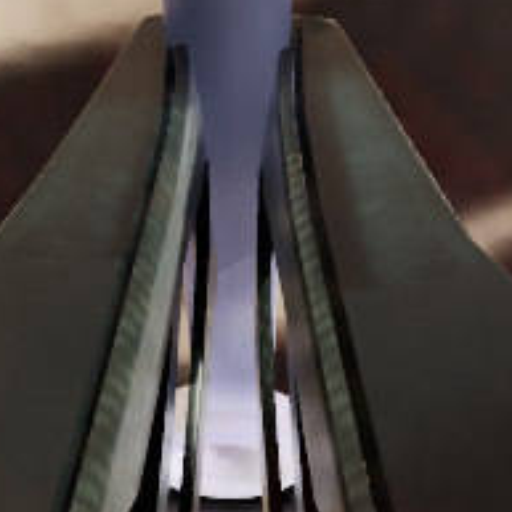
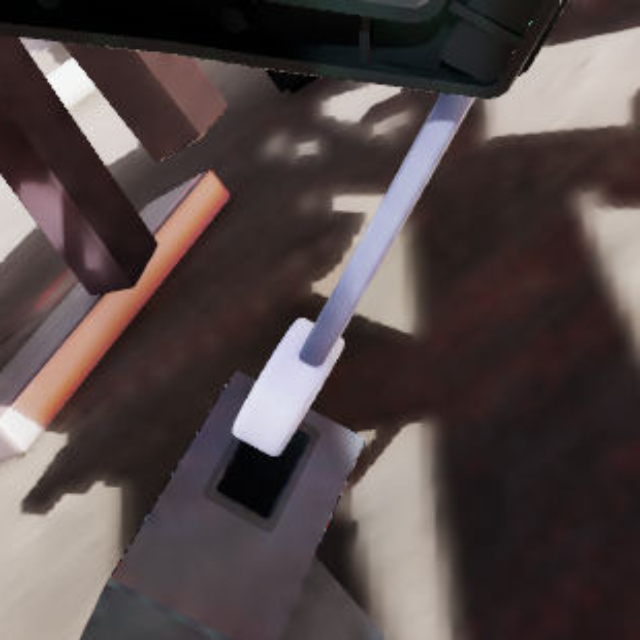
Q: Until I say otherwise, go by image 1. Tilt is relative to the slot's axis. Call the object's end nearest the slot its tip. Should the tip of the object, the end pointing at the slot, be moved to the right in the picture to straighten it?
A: No

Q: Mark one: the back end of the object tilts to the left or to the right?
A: left

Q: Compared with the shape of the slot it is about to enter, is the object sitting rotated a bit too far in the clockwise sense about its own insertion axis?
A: Yes

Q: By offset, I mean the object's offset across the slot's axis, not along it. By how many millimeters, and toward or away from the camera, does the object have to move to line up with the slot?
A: 1.8 mm away from the camera.

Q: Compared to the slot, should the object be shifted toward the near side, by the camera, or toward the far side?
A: Toward the far side, 1.8 mm.
